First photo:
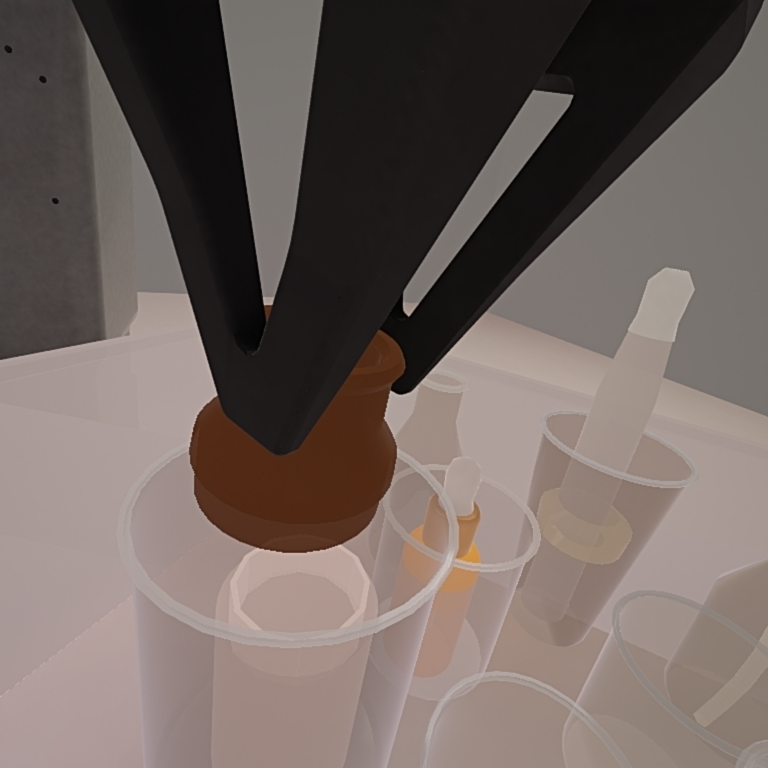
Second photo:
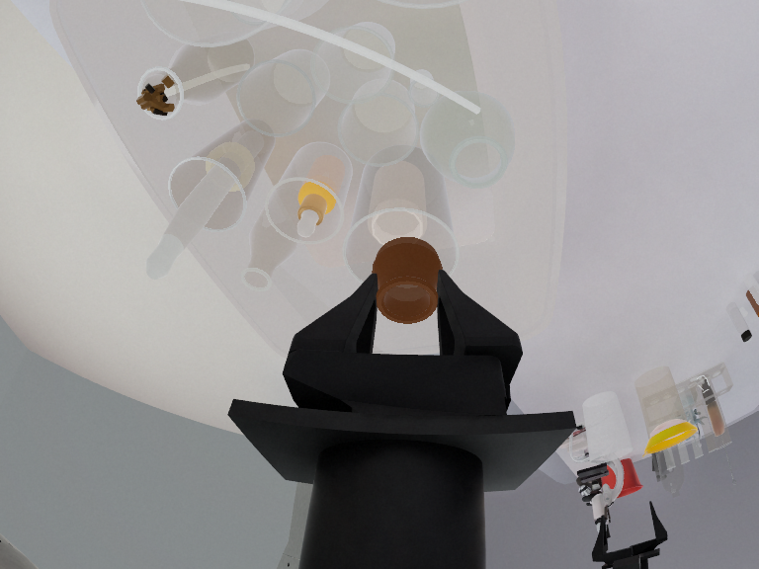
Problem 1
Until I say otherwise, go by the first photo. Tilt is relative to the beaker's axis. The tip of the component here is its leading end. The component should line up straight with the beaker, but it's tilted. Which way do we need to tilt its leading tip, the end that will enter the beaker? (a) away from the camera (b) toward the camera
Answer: b
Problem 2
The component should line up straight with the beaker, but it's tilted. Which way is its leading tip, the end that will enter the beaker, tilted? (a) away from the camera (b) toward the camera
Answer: a
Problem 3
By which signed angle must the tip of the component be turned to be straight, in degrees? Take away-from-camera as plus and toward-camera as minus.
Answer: -4°
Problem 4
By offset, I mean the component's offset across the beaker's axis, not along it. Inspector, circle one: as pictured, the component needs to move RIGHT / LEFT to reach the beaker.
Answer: Right
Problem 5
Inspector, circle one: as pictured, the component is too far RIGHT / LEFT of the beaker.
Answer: Left
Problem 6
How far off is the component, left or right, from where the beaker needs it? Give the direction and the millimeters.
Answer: 2.7 mm left
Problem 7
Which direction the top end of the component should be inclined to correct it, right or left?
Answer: It should be inclined to the left.
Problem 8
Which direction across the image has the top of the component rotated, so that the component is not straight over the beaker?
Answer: Right
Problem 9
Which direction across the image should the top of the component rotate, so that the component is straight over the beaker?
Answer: Left
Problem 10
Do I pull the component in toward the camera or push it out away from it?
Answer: Push it out away from the camera, 3.0 mm.
